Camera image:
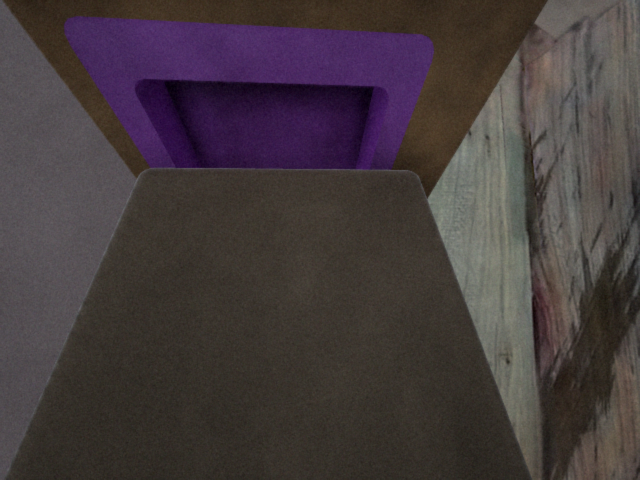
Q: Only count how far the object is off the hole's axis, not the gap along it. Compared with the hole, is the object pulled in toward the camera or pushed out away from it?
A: Pushed out
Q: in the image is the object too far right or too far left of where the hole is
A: too far right
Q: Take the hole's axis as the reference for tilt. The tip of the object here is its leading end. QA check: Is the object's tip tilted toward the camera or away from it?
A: The tip is tilted 5° toward the camera.
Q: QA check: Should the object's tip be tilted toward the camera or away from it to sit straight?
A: The tip should be tilted 5° away from the camera.
